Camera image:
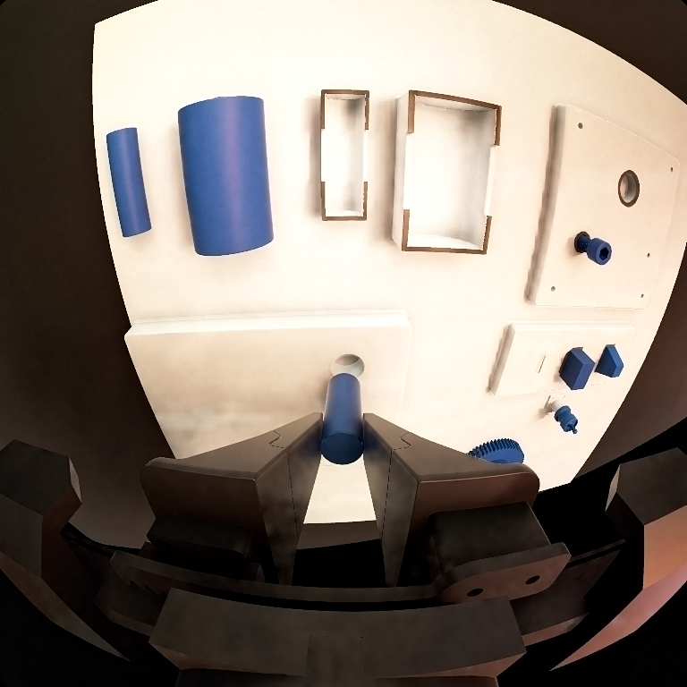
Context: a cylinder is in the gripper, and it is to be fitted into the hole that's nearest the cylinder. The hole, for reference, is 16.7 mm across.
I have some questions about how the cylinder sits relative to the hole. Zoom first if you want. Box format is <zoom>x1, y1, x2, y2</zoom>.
<zoom>250, 300, 450, 500</zoom>
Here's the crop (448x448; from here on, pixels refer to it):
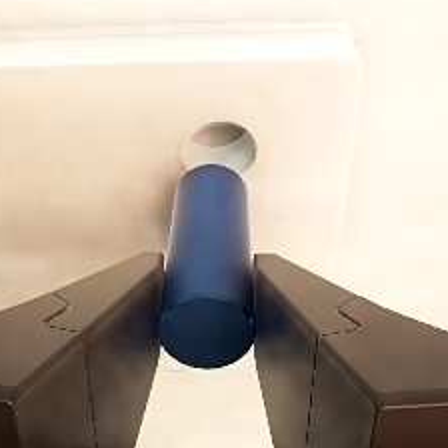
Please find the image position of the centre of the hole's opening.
(219,152)
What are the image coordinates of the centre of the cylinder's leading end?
(211,195)
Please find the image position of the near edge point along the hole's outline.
(216,122)
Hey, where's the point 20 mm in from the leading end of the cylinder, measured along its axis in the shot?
(209,243)
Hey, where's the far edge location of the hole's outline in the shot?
(222,181)
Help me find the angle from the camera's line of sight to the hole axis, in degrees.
37
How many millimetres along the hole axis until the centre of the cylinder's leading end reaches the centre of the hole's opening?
9.1 mm
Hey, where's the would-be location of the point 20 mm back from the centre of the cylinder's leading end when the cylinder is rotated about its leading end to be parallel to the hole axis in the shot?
(218,259)
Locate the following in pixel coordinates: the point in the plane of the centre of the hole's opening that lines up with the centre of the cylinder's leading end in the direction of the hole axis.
(208,170)
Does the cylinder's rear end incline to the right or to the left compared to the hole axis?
left
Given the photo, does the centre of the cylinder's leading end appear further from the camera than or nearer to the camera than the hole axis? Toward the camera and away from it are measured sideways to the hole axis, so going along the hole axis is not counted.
further
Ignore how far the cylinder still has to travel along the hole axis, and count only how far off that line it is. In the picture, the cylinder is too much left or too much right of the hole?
Too much left
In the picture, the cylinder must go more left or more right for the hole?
More right
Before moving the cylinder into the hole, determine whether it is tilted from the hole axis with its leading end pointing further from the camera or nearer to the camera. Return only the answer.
further
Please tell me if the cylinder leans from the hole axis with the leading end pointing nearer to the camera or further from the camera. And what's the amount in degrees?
12° further
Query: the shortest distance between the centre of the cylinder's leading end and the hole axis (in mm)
5.6
